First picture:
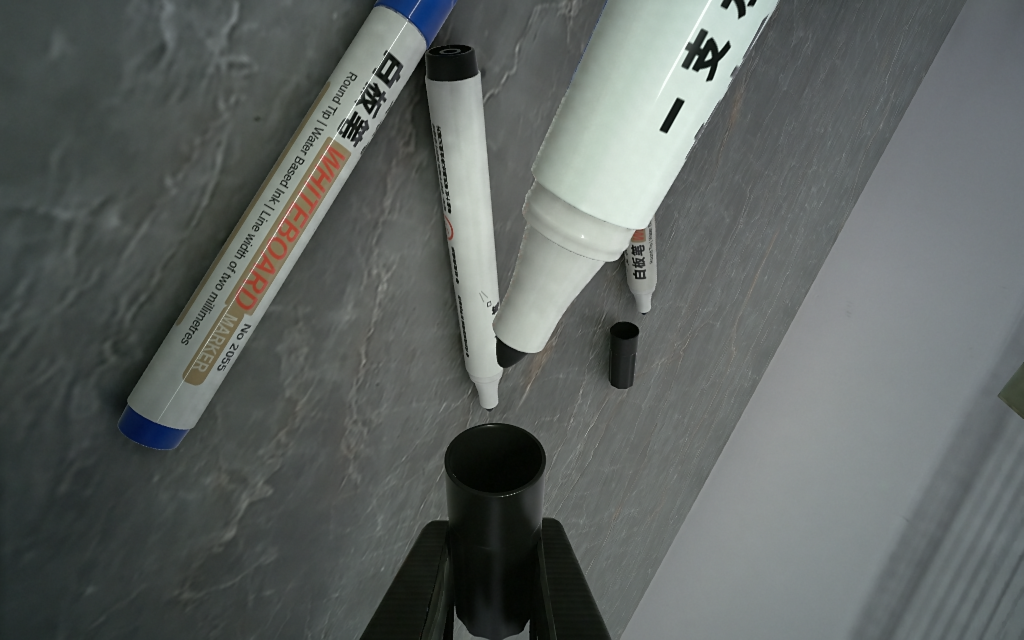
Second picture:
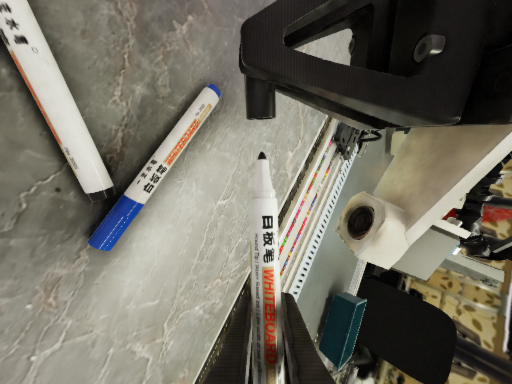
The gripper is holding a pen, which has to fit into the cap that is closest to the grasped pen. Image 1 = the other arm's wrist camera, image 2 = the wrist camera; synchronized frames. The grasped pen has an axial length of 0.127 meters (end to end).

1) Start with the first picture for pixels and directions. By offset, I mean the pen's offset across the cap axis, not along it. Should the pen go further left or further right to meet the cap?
left
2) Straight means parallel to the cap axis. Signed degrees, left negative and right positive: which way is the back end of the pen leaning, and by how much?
+23°
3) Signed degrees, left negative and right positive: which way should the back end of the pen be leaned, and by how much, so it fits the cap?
-23°
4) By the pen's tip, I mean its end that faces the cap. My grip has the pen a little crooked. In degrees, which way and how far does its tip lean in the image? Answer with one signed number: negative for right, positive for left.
23°
